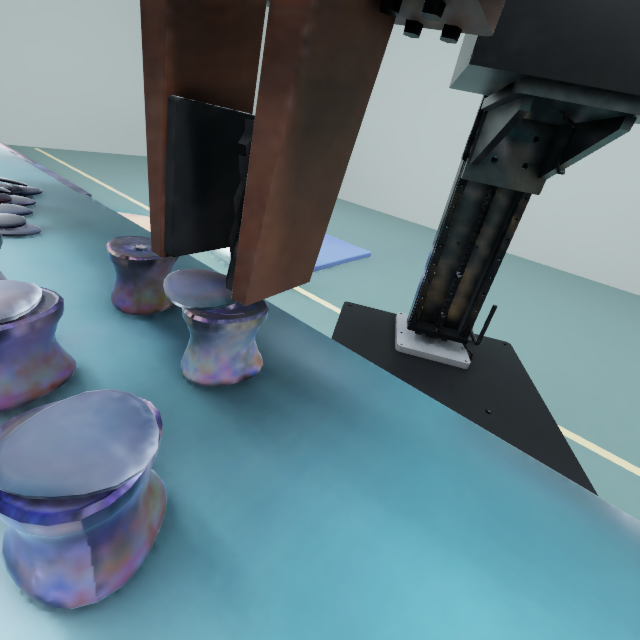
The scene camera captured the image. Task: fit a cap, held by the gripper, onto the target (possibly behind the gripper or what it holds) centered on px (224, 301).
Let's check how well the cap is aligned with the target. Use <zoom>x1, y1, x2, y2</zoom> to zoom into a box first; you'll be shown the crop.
<zoom>100, 180, 360, 440</zoom>
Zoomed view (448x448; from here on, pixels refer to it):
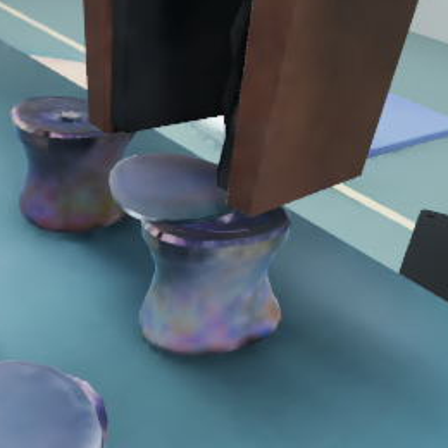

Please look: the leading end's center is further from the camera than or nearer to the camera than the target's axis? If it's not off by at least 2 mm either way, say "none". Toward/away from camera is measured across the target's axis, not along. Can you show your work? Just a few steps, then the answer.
Leading end at (178, 190), target at (215, 209)
Gap along the axis ≈ 5.6 mm
Pushed straight on, it lands at (177, 223)
Its miss has a component of 16.6 px nearer to the camera
Scale that way ≈ 2.96 px/mm
Offset = 16.6 / 2.96 = 5.6 mm
Answer: nearer
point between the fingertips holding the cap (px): (231, 145)
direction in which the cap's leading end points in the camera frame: [-0.22, 0.84, 0.50]
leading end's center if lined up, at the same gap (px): (217, 177)
